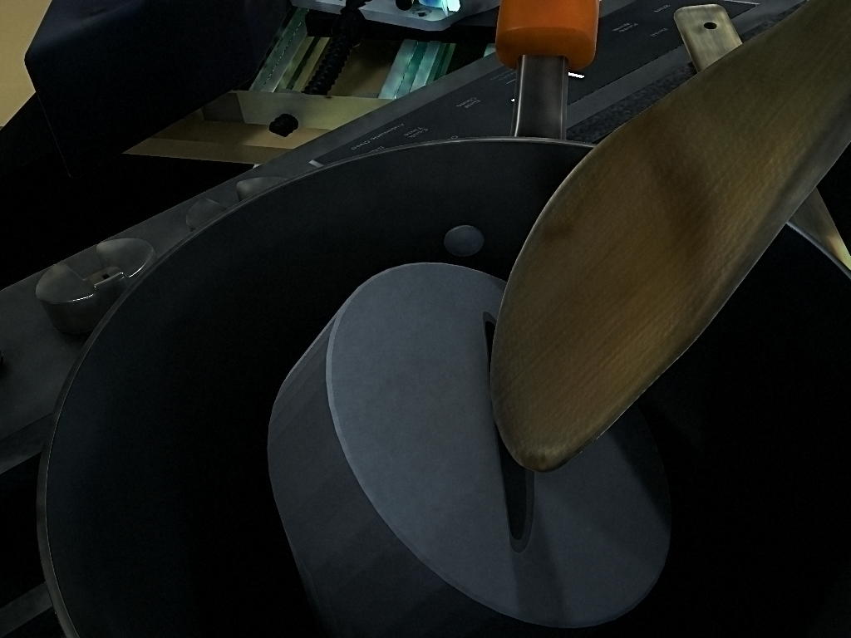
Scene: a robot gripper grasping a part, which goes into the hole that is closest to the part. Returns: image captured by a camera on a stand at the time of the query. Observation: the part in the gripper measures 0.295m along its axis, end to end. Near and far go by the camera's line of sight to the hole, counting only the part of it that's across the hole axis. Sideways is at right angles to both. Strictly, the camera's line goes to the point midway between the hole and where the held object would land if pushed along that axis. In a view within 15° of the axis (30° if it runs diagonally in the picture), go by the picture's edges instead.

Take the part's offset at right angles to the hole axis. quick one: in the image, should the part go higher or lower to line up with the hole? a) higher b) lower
b
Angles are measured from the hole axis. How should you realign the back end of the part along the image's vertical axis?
Tilt it down
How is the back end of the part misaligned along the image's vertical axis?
Tilted up
